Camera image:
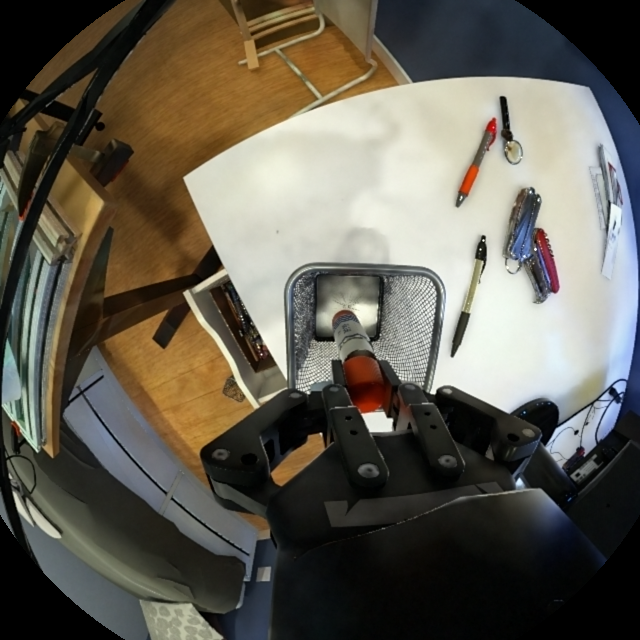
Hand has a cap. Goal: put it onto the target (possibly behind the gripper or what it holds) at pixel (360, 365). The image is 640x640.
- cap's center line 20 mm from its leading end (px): [363, 393]
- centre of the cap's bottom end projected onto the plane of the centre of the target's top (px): [358, 370]
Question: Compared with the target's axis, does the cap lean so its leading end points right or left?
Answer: right
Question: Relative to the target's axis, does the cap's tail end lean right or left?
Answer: left
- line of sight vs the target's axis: 28°
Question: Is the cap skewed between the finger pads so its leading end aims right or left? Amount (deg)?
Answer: 0°
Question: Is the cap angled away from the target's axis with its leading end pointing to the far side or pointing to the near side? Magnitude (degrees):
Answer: near side, 9°
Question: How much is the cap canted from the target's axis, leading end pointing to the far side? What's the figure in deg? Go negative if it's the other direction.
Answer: -9
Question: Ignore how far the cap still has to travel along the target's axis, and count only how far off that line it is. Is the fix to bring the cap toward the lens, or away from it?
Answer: Toward the lens, 3.0 mm.
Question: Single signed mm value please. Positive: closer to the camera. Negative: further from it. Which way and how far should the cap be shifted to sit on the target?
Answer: 3.0
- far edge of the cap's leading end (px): [364, 387]
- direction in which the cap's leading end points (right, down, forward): [-0.01, -0.44, 0.90]
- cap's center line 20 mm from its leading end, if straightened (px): [364, 389]
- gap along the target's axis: 4.1 mm
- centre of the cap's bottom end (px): [359, 373]
